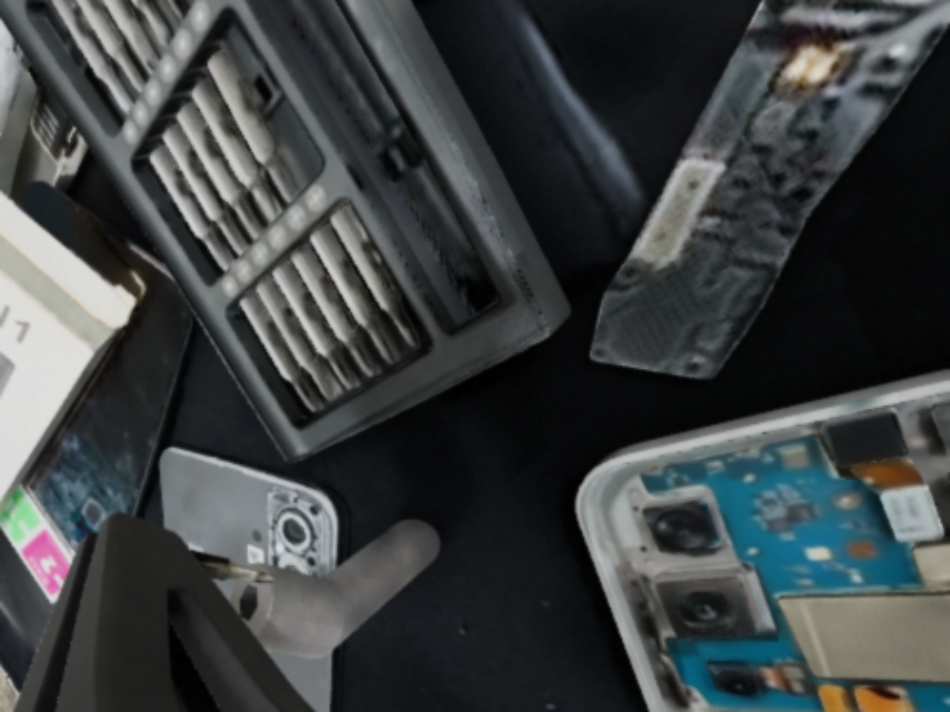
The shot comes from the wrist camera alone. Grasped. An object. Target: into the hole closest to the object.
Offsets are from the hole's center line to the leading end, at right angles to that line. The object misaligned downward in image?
No
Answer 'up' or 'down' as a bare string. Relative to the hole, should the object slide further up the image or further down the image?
down
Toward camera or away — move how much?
8.1 mm away from the camera.
